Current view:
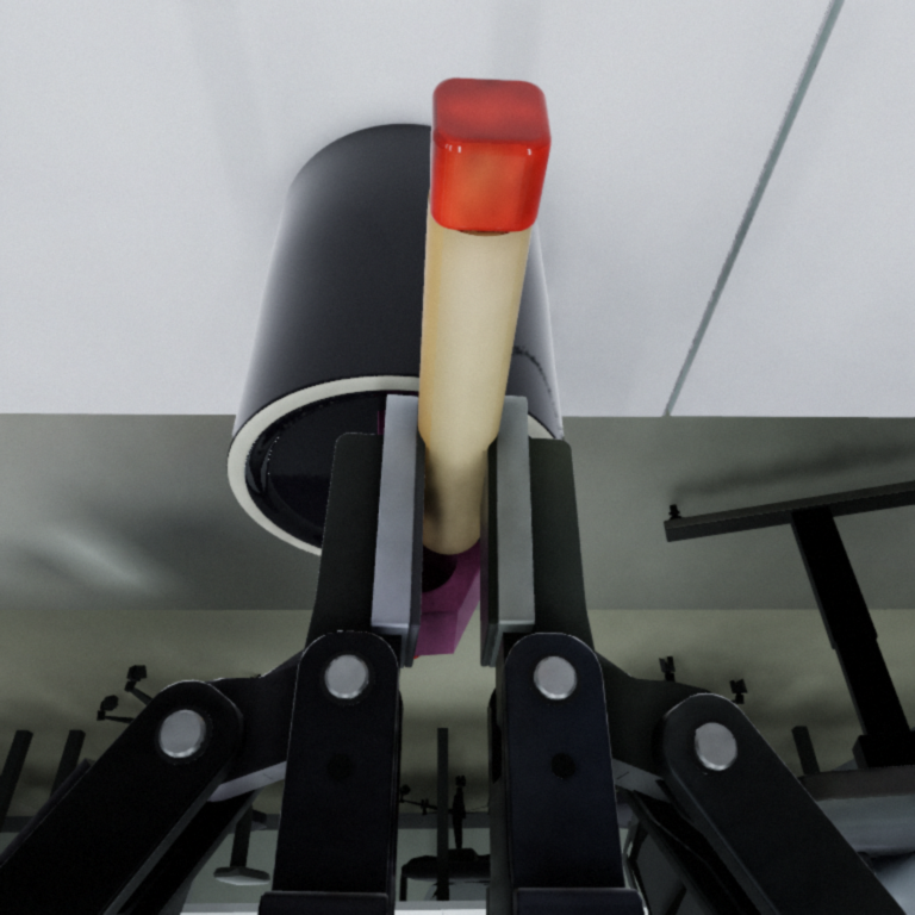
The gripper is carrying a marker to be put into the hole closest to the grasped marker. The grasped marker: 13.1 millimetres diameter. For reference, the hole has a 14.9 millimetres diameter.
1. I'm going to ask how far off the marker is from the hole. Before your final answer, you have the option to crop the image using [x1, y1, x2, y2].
[240, 320, 600, 680]
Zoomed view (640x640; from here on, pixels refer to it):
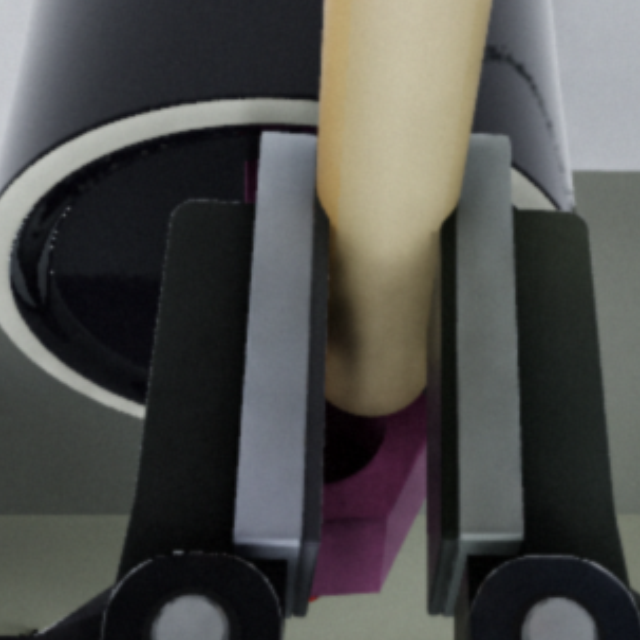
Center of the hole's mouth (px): (315, 418)
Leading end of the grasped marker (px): (370, 359)
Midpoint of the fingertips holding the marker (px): (382, 185)
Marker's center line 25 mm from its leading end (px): (382, 237)
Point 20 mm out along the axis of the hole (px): (315, 312)
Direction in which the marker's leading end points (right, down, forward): [-0.06, 0.52, 0.86]
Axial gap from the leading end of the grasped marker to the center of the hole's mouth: 1.0 mm
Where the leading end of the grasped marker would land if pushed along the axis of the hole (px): (369, 364)

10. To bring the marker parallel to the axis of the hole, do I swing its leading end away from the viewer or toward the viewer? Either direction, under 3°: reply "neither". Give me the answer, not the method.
Toward

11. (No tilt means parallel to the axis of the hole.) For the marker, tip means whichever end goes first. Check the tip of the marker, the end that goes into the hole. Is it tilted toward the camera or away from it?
Away from it

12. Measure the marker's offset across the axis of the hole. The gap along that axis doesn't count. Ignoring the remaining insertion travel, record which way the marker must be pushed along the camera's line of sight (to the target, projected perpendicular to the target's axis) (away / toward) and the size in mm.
Toward, 6.8 mm

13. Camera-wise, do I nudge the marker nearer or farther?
nearer

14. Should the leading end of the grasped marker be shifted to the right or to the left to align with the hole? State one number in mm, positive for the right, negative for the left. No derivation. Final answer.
-5.5

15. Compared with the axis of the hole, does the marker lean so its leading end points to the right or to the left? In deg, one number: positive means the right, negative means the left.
-1

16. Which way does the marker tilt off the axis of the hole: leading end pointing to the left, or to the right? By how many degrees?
1° left
